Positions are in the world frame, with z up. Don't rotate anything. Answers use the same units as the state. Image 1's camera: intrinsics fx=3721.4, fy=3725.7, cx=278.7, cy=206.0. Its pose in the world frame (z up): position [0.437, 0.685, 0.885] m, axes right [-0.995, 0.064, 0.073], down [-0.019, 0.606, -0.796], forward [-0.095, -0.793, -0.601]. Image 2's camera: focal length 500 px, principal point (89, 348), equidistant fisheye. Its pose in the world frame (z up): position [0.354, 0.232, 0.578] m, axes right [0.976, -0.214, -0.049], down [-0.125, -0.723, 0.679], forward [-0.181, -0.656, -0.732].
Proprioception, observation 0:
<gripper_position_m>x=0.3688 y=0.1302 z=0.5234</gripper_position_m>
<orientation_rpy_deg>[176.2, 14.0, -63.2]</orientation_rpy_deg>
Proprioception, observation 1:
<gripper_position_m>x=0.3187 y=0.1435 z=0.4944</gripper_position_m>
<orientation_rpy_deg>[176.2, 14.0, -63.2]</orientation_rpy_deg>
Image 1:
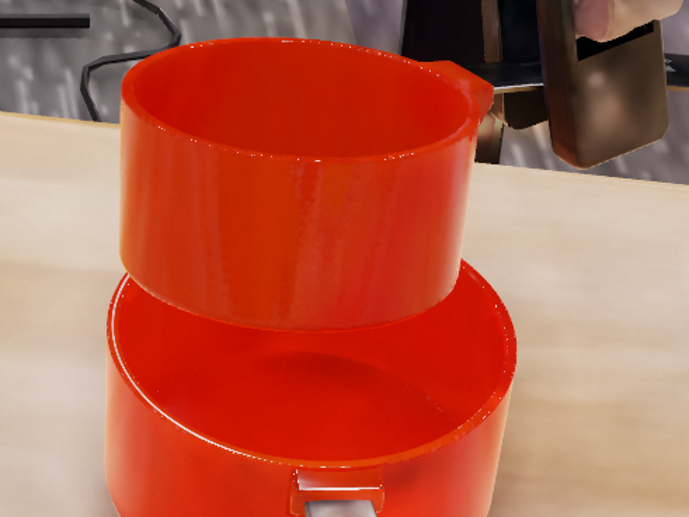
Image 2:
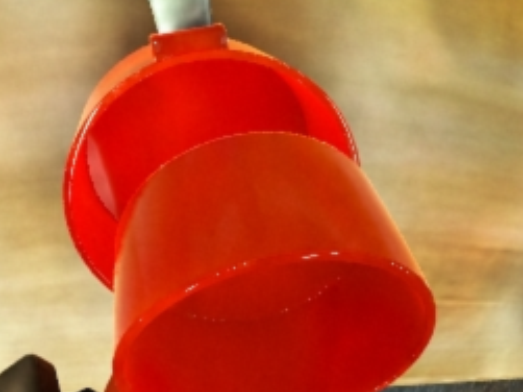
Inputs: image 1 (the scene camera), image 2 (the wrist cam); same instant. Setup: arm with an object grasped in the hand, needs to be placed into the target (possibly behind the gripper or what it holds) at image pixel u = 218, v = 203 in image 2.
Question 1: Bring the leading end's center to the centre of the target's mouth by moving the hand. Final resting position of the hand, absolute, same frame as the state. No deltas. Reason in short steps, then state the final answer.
Now at x=0.3187 y=0.1435 z=0.4944
Move by x=-0.0049 y=0.0041 z=-0.0110
x: 0.3187 - 0.0049 = 0.3138
y: 0.1435 + 0.0041 = 0.1476
z: 0.4944 - 0.0110 = 0.4834
So: x=0.3138 y=0.1476 z=0.4834
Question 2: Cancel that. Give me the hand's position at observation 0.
x=0.3688 y=0.1302 z=0.5234
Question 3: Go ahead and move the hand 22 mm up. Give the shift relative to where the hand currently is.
x=0.0000 y=0.0000 z=0.0220
